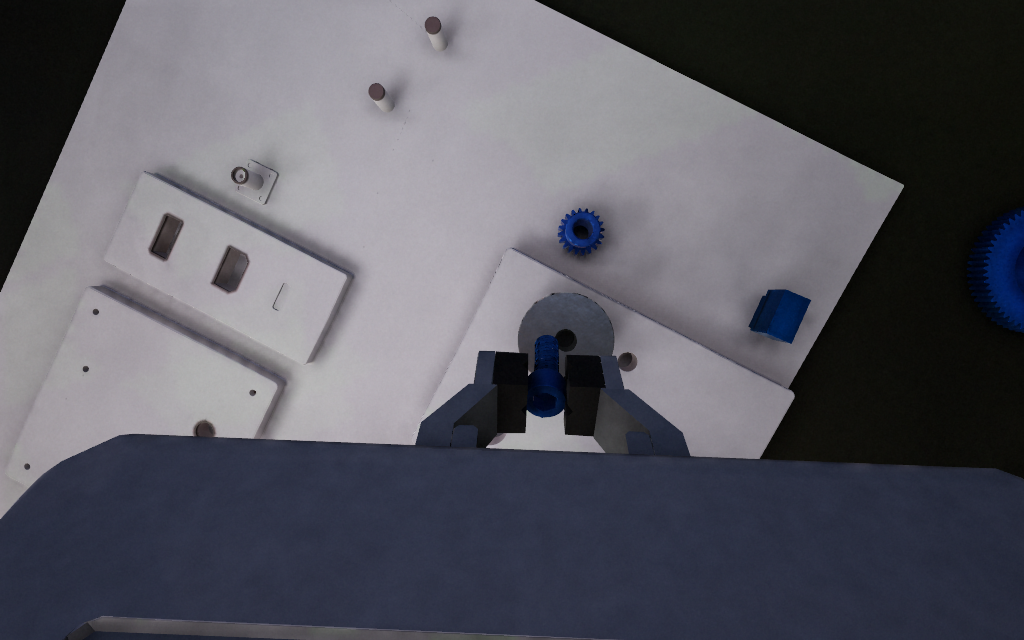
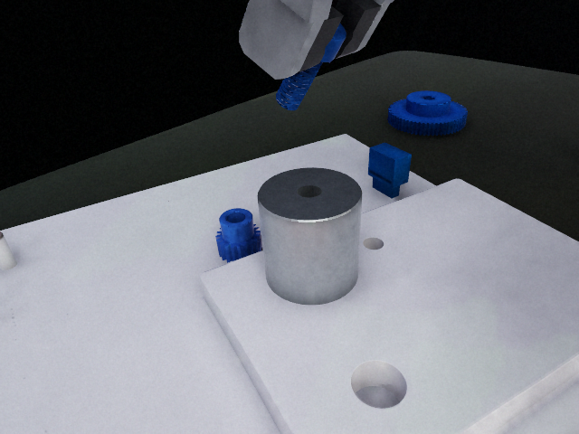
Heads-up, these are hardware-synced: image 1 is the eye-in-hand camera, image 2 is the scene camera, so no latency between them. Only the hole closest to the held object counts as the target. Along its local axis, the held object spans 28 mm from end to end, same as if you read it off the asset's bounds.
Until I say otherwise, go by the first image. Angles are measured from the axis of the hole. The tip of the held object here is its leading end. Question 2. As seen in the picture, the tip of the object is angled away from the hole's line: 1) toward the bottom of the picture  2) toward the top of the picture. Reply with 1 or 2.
2
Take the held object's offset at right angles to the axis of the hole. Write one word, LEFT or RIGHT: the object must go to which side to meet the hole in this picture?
RIGHT
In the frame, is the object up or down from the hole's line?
It's up from the line in the frame.
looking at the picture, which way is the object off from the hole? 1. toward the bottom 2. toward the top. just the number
2
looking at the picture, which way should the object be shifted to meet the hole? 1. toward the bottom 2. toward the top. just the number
1
